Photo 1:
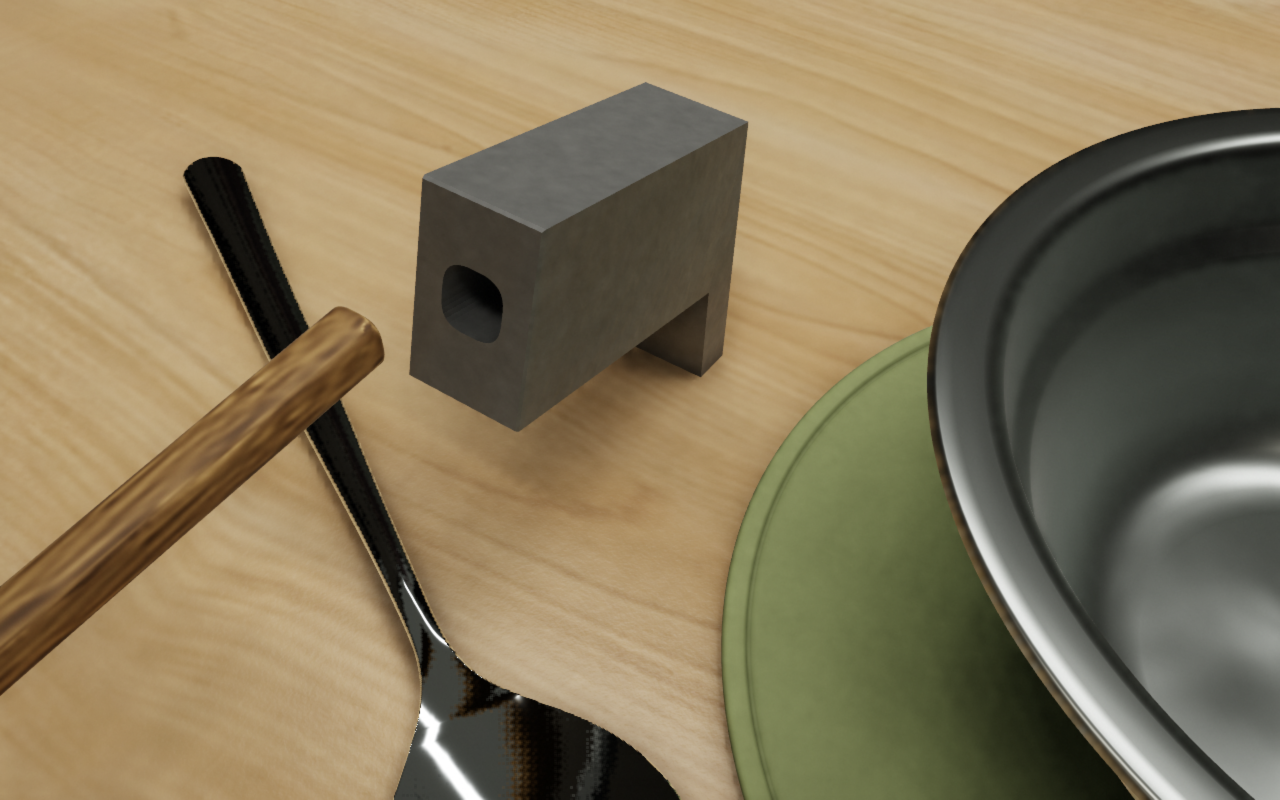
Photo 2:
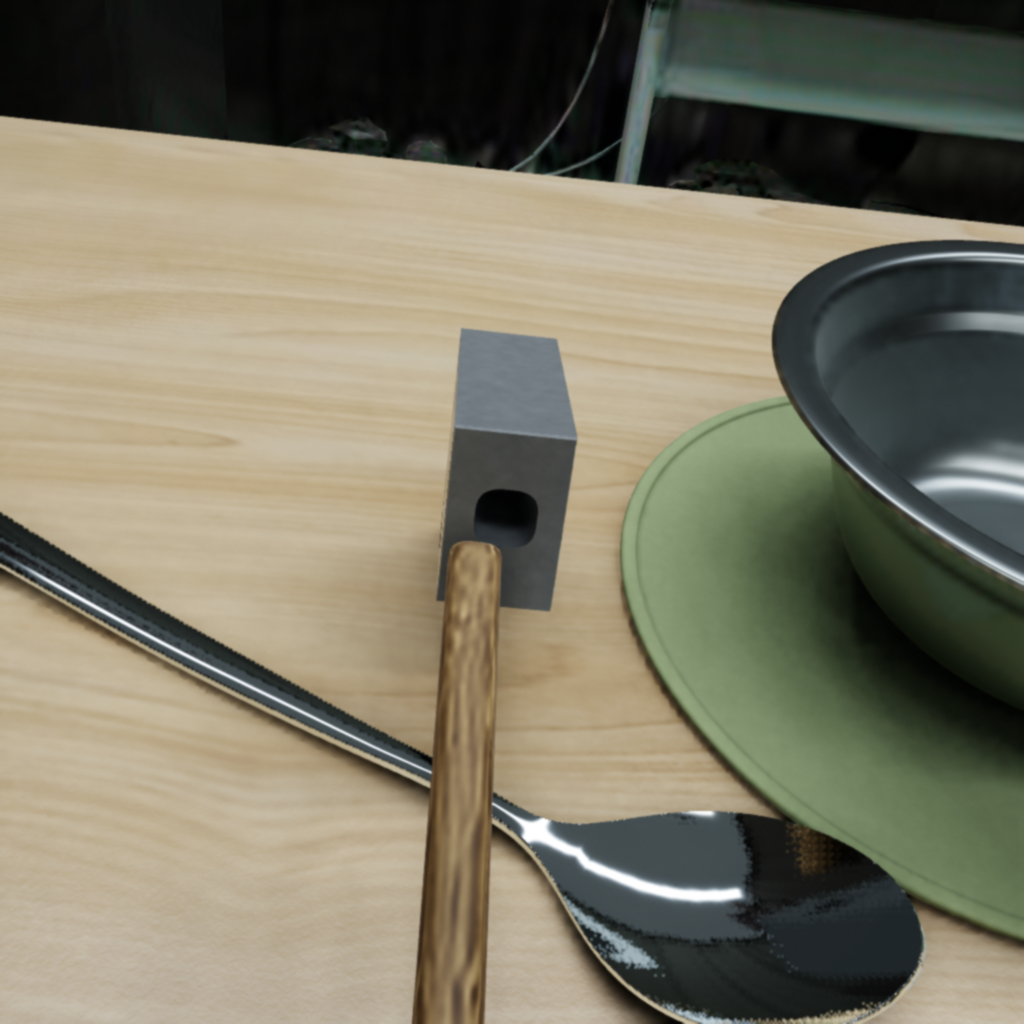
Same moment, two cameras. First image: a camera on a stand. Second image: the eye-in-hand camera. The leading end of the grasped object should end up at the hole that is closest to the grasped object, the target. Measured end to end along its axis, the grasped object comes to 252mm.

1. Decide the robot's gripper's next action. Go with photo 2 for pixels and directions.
Swing the grasped object's back end 2.0 deg right and 15.6 deg to the near side, pivoting on its leading end. Move the grasped object 4.6 mm right and 0.8 mm to the far side. Then slide it straight in.
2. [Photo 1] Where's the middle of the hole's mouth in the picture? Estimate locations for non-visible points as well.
[471, 304]
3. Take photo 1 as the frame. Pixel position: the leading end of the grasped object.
[362, 331]
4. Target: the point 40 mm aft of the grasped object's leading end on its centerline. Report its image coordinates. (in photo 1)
[81, 574]
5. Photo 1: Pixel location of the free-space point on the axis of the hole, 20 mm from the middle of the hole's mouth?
[358, 368]
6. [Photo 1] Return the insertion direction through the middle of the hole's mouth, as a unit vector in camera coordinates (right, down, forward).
[0.52, -0.42, 0.75]
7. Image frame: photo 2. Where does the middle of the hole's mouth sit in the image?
[505, 518]
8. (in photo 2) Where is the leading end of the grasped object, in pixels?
[474, 558]
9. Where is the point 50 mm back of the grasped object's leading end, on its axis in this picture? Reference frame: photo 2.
[455, 886]
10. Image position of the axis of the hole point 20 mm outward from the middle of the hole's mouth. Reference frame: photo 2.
[508, 582]
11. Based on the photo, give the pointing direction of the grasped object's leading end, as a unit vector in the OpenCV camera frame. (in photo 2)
[0.01, -0.65, 0.76]
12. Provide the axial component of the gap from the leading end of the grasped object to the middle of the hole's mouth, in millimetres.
14.4 mm
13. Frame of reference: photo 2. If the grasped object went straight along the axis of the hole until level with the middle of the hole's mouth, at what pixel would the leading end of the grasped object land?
[475, 514]
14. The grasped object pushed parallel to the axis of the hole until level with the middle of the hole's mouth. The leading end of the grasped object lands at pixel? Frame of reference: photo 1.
[442, 288]
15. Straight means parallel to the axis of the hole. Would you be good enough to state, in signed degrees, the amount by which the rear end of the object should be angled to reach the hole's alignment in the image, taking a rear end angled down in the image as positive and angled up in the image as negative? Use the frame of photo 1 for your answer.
-10.9°
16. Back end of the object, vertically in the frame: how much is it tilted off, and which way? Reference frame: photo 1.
10.9°, down
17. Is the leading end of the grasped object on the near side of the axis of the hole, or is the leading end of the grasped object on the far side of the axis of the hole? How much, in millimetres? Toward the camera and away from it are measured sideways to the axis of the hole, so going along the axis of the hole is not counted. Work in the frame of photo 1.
Far side, 3.1 mm
